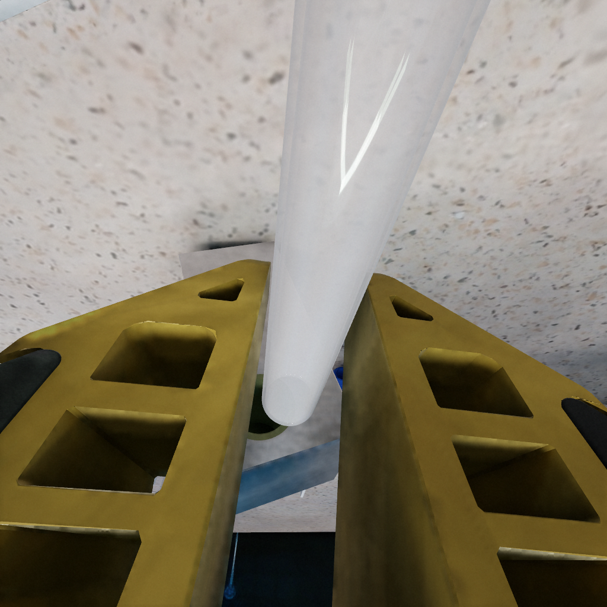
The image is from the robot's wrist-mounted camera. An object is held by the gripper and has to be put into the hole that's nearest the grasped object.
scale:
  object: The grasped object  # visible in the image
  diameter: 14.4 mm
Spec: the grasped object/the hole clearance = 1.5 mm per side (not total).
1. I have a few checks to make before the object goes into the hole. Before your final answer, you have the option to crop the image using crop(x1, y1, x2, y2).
crop(120, 210, 430, 520)
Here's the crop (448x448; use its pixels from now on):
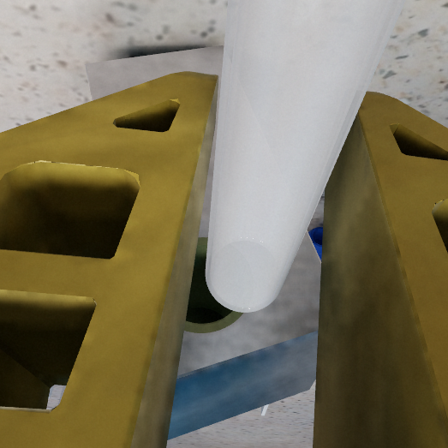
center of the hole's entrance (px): [202, 282]
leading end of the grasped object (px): [244, 273]
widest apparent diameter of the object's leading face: 79 px
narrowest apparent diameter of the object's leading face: 75 px
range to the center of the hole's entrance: 11.6 cm
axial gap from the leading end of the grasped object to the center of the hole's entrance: 14.3 mm
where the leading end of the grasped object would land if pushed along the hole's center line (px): [238, 305]
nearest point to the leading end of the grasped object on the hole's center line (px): [205, 248]
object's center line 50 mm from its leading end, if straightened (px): [283, 70]

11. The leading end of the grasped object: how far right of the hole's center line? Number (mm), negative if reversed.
7.9

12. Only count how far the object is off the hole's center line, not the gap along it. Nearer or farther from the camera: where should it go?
farther

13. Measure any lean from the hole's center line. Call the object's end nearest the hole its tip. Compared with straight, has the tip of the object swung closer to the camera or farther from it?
farther

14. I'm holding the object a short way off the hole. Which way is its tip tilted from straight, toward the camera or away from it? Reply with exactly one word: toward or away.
away
